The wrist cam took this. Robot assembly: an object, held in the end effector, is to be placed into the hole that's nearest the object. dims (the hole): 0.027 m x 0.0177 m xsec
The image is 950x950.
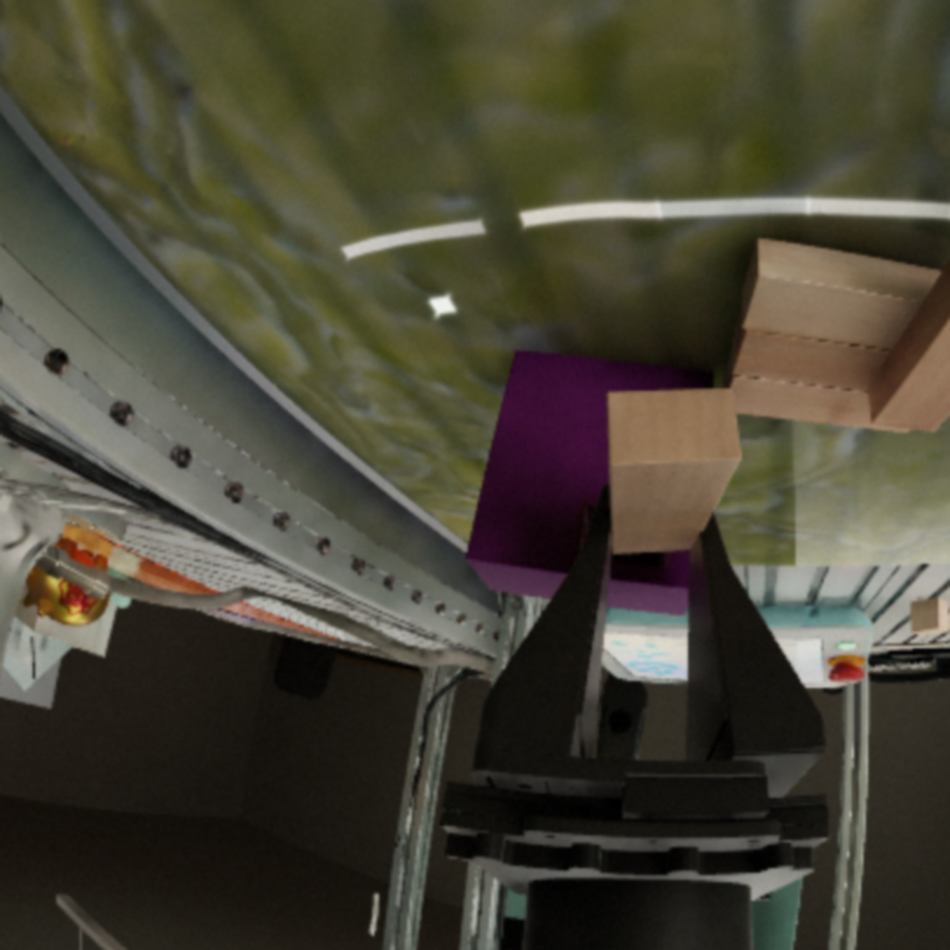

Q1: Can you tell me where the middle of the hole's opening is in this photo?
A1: [624, 535]
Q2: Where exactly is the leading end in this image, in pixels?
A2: [651, 528]
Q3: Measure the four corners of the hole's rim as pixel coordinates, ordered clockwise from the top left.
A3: [586, 505], [668, 515], [663, 567], [578, 556]
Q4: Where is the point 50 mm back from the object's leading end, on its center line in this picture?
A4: [663, 470]
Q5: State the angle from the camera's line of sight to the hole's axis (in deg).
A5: 18 deg
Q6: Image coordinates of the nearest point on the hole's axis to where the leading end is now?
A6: [625, 522]
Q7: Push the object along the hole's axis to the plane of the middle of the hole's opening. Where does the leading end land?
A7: [648, 541]
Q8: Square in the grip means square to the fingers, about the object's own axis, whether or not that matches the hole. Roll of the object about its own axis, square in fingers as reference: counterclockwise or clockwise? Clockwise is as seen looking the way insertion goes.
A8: counterclockwise
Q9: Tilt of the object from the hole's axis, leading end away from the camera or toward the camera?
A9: away
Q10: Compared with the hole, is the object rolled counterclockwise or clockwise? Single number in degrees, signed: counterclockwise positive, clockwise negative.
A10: 10
